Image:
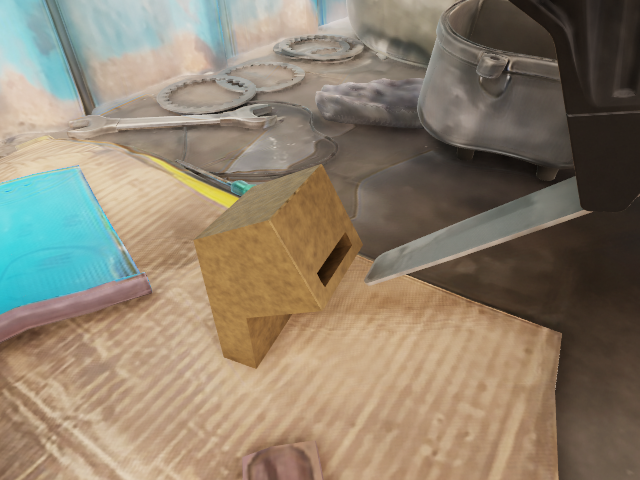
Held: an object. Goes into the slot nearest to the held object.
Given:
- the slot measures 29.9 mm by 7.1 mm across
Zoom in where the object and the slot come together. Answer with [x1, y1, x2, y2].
[250, 120, 560, 430]
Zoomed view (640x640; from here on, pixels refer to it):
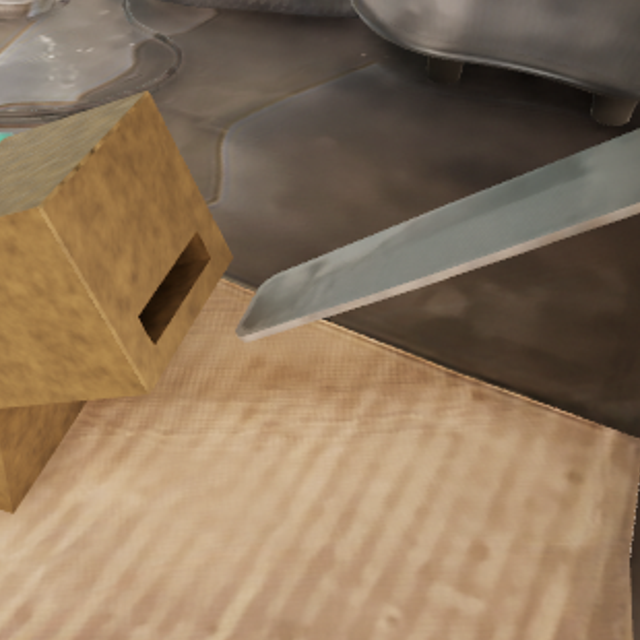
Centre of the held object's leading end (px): (248,311)
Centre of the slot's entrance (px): (176,285)
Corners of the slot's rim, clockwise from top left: (197,230), (211,257), (154,346), (137,317)
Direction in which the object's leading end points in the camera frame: [-0.69, 0.33, 0.64]
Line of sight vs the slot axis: 56°
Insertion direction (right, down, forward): [-0.79, 0.17, 0.59]
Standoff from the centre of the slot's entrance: 0.28 cm
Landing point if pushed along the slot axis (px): (237,313)

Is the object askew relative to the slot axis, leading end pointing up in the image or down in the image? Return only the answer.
Down

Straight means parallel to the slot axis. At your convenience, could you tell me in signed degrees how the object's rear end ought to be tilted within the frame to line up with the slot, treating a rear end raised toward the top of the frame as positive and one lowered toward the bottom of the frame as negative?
-10°

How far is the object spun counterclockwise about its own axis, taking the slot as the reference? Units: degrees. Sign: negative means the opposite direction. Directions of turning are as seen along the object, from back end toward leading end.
-1

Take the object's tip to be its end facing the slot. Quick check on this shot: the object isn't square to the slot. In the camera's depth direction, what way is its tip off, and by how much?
Away from the camera, 6°

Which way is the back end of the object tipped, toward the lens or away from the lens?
Toward the lens

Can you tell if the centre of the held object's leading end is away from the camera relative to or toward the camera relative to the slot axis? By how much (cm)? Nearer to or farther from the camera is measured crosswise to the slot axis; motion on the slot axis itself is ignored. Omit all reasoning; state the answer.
2.13 cm away

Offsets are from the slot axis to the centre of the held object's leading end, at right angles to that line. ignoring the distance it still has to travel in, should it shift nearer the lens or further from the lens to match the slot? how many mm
nearer the lens, 21.3 mm
